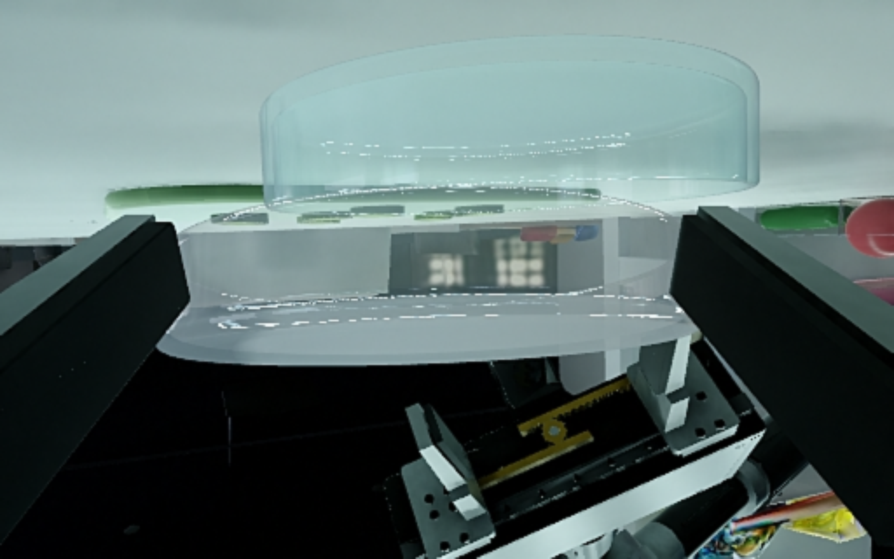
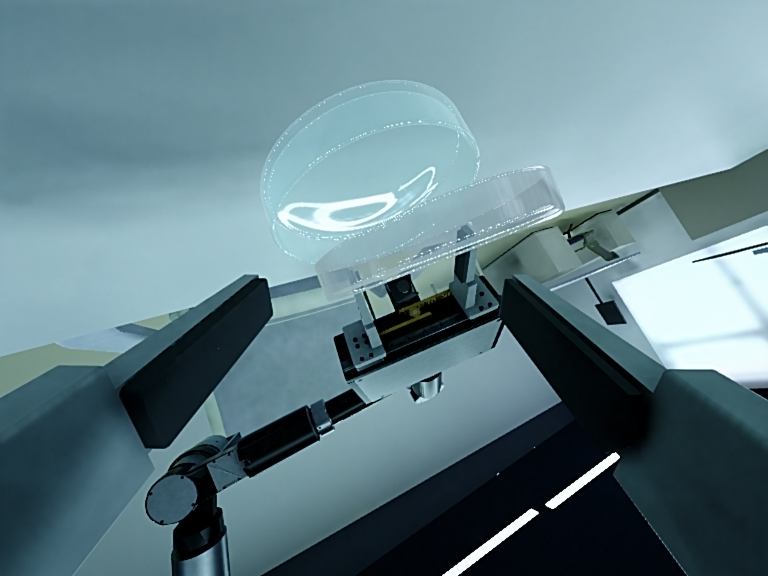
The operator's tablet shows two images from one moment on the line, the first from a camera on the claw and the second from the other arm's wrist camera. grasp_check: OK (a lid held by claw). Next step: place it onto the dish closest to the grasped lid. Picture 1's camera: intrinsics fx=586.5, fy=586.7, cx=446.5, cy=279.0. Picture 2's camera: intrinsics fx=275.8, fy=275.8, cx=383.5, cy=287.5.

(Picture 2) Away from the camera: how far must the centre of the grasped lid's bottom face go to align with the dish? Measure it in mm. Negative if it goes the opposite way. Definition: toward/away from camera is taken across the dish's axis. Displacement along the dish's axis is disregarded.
-4.4
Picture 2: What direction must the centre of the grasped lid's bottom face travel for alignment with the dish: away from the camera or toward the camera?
Toward
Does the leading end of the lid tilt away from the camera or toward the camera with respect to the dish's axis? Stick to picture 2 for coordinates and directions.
Toward
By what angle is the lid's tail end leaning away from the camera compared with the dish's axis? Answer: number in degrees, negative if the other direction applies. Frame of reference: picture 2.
15
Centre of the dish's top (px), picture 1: [502, 202]
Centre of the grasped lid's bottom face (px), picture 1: [430, 270]
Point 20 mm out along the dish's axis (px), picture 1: [505, 295]
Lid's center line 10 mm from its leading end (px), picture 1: [431, 316]
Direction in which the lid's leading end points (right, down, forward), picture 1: [-0.04, -0.98, 0.19]
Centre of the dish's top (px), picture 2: [380, 214]
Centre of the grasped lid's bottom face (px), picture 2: [423, 228]
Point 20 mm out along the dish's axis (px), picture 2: [396, 251]
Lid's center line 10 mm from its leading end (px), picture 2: [431, 248]
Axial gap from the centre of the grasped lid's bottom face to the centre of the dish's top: 13.9 mm
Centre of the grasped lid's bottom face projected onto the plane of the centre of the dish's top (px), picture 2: [412, 203]
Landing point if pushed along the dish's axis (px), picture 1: [427, 205]
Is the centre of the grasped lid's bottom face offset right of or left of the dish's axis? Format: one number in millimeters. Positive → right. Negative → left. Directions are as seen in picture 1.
-16.0
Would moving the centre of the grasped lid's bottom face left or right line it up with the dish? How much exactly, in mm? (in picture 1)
16.0 mm right
